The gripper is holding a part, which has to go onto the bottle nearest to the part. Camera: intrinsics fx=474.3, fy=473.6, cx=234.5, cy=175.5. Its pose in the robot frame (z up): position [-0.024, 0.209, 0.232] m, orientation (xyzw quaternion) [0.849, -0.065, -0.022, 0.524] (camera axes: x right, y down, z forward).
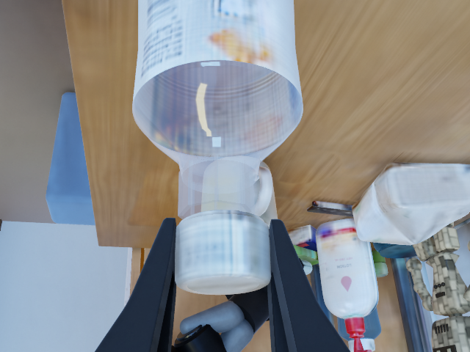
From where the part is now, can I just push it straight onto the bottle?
Not yet. Move the part 0.0016 m to the left and 0.0018 m toward the viewer. Then push it straight on.

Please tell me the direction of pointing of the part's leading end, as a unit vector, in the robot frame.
[0.00, 0.01, -1.00]

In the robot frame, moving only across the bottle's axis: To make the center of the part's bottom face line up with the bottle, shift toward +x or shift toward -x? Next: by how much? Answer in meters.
-x, 0.0013 m

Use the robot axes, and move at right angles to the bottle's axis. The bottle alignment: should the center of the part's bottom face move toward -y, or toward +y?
+y

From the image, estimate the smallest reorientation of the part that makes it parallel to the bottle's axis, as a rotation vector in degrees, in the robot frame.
[-1, 0, 0]

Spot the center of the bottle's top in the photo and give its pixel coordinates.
(216, 215)

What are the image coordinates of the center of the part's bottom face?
(221, 224)

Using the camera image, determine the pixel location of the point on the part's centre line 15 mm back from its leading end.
(222, 271)

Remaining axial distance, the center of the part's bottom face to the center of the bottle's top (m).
0.0024 m

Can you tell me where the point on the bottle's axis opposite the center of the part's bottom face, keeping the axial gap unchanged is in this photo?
(216, 222)

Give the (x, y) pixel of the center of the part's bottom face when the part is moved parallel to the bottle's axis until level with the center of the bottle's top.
(221, 217)

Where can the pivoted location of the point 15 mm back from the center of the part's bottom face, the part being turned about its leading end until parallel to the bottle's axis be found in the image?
(222, 271)
